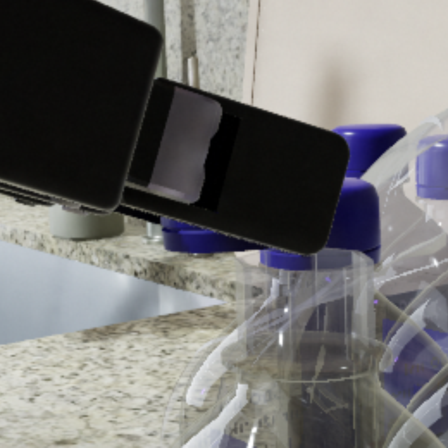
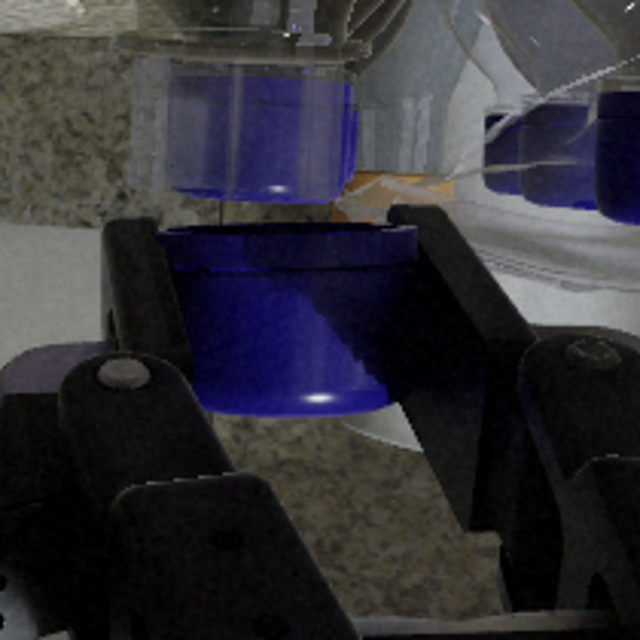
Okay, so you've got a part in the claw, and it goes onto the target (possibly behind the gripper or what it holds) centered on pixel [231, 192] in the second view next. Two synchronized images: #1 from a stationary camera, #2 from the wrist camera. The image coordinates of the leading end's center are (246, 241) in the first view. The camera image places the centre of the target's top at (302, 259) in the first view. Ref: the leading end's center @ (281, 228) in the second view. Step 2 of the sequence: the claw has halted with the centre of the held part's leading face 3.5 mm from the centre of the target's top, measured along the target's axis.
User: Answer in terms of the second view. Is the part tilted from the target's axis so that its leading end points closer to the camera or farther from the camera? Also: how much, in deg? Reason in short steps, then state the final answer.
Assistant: Leading end at (281, 228)
20 mm back along its center line: (285, 399)
If it were straight, that would be at (272, 398)
The difference has a component of 0.4 px closer to the camera
At about 1.56 px/mm, that's 0.4 / 1.56 = 0.3 mm
Its tail end leans asin(0.3 / 20) = 1° that way, so its leading end points farther from the camera
Answer: 1° farther

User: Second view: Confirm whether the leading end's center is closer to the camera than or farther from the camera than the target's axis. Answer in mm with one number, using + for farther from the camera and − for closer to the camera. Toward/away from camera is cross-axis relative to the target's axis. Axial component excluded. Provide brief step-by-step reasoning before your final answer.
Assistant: The second view: leading end at (281, 228), target at (231, 192)
The first view: leading end at (246, 241), target at (302, 259)
Let g be the gap along the axis, d the offset away from the second view's camera, and s the offset to the right in the second view
s ≈ 6.1 mm
In the second view it looks 3.8 mm out along the axis: 1.0 g - 0.04 d = 3.8
In the first view it looks -10.4 mm across the axis (right is positive): 0.83 d - 0.56 s = -10.4
Solving: g = 3.5 mm, d = -8.4 mm
Answer: -8.4
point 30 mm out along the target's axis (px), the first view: (298, 96)
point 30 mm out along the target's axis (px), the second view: (218, 434)
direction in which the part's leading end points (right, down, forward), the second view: [-0.02, -1.00, 0.01]
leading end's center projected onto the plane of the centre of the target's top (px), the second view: (283, 198)
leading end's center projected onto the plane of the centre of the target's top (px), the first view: (246, 259)

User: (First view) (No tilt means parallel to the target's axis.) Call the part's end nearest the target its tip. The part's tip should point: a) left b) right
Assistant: a

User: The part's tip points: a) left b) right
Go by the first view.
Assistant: b
